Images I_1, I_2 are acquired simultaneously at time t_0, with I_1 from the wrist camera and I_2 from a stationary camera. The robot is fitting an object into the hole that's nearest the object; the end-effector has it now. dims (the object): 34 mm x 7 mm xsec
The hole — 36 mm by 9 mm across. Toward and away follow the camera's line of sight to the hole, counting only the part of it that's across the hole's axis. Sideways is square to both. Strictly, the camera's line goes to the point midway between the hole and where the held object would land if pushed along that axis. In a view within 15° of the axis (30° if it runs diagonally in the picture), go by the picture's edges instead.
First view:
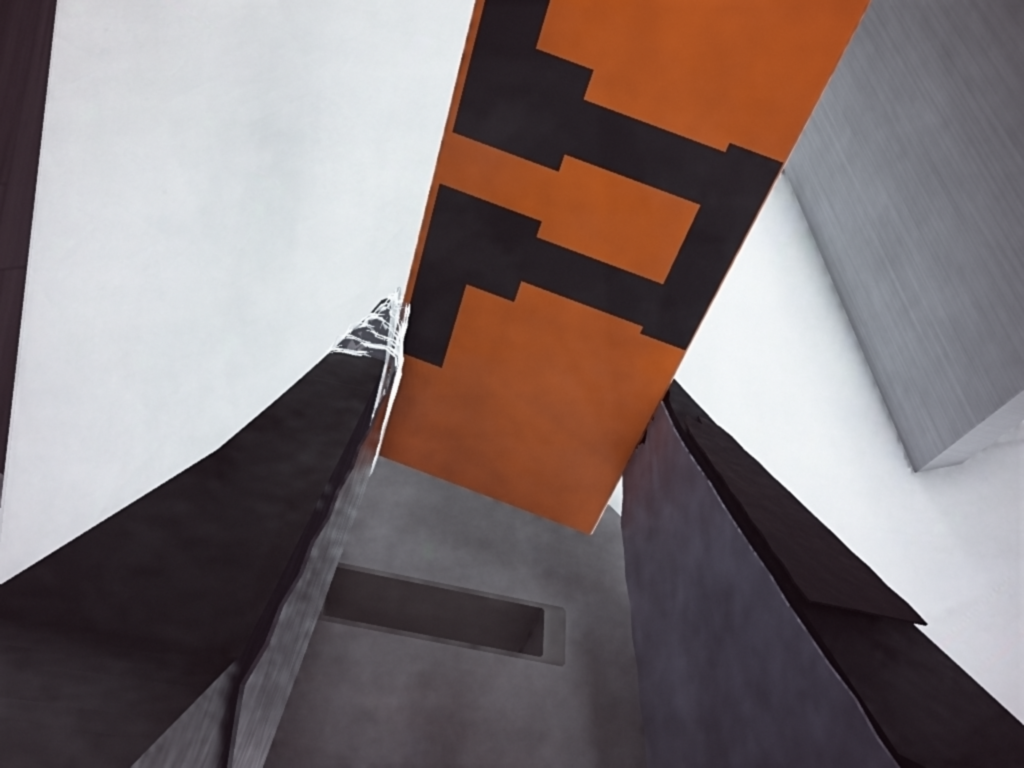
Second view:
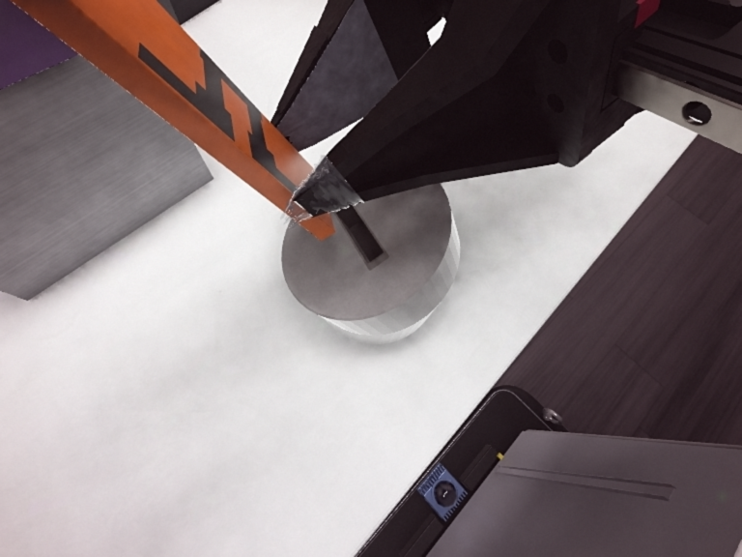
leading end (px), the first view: (484,478)
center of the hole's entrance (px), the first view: (437,611)
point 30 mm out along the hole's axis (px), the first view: (480,499)
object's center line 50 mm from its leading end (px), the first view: (602,164)
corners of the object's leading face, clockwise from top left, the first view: (382,422), (597,503), (590,537), (365,452)
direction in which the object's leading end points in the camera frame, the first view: [-0.27, 0.75, 0.61]
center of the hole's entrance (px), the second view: (358,231)
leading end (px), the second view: (319,204)
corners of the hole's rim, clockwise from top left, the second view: (335,212), (350,202), (384,252), (367,263)
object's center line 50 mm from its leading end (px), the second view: (217,110)
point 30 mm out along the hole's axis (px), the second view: (328,193)
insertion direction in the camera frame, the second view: [0.36, 0.37, 0.85]
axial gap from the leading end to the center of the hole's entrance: 2.8 cm
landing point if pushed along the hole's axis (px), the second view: (347,237)
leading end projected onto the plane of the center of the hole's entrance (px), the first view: (445,581)
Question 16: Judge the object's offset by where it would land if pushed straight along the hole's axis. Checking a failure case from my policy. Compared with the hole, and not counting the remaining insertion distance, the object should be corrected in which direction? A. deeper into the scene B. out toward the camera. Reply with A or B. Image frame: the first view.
B
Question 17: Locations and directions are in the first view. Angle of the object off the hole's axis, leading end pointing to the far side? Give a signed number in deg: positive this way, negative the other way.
-5
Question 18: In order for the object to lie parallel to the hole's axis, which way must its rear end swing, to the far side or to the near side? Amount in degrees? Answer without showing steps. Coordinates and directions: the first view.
near side, 5°
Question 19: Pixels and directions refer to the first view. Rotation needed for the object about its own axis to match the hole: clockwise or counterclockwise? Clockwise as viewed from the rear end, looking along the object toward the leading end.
counterclockwise
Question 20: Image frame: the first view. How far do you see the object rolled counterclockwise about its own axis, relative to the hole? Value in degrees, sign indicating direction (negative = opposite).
-11
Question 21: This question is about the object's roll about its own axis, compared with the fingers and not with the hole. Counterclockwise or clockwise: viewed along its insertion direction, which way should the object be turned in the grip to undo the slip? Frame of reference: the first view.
It should be turned counterclockwise in the grip.
